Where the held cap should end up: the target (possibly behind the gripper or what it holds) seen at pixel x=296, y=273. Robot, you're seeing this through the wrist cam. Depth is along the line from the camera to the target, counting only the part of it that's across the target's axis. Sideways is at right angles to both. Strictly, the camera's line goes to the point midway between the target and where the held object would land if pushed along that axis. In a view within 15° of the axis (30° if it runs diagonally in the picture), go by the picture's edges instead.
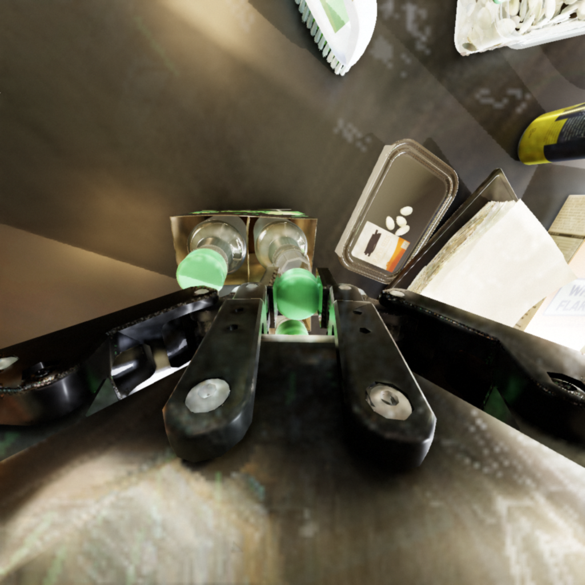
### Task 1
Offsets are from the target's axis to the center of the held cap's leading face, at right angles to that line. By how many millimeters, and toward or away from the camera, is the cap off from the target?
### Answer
6.7 mm away from the camera.

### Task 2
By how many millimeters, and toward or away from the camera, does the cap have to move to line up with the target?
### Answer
6.7 mm toward the camera.

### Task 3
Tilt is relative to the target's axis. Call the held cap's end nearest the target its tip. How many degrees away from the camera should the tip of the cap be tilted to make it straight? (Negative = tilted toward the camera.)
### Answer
-9.0°

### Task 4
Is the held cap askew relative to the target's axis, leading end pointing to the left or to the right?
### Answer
Right

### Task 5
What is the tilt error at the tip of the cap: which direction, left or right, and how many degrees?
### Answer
Right, 8.1°

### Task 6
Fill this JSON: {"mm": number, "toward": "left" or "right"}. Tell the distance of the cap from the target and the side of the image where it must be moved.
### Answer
{"mm": 3.7, "toward": "right"}

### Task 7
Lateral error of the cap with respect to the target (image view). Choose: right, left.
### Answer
Left

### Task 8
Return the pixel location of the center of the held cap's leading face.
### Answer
(297, 287)

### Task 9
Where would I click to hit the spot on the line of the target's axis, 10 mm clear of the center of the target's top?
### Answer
(299, 279)

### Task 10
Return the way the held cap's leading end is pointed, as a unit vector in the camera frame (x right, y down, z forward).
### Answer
[0.01, -0.36, 0.93]

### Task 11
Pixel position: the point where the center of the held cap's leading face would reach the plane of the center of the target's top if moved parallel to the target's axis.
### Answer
(295, 284)

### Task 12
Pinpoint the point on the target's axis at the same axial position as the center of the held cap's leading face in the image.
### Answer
(298, 276)

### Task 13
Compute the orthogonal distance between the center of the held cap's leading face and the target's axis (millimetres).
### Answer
7.7 mm
